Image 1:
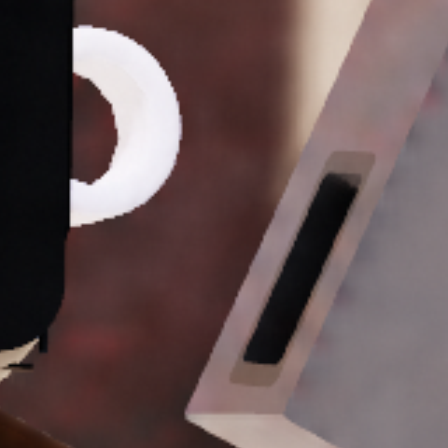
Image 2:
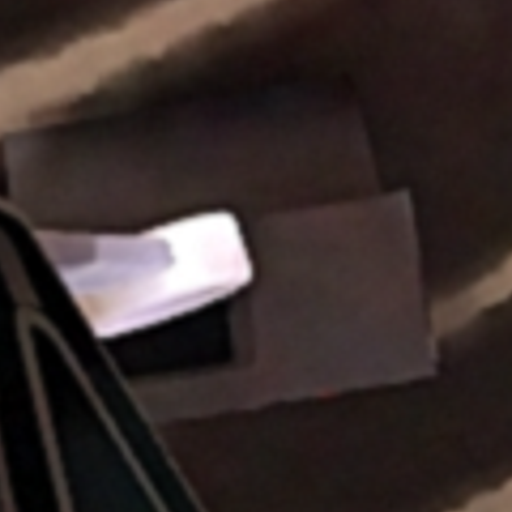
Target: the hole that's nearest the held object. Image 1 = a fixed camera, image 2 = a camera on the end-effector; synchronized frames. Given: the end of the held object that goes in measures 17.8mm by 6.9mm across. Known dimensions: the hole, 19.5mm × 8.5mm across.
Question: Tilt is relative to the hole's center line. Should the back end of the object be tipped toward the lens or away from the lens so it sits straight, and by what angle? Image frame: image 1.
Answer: Away from the lens, 5°

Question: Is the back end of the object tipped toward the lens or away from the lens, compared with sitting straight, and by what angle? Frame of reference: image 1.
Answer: Toward the lens, 5°

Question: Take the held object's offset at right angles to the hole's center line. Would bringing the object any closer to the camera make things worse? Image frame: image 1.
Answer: No

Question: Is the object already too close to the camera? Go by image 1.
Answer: No

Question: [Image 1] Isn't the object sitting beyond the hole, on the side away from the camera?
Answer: Yes

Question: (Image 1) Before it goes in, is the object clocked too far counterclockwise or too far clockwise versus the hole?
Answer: counterclockwise

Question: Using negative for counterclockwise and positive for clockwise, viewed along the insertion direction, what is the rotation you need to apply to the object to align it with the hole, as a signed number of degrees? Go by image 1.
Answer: +11°

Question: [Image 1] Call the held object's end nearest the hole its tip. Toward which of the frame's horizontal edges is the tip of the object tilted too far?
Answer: Toward the top edge

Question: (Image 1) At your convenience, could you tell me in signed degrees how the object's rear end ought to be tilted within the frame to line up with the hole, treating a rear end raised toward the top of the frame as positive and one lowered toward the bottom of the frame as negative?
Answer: +20°

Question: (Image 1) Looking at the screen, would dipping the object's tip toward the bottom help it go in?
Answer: Yes

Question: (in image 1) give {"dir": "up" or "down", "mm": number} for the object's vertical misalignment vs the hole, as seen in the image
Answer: {"dir": "up", "mm": 4.3}

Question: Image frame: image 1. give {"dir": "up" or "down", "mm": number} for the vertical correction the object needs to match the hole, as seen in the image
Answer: {"dir": "down", "mm": 4.3}

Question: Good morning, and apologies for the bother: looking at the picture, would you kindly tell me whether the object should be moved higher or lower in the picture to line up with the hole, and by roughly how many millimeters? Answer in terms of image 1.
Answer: Lower, by 4.3 mm
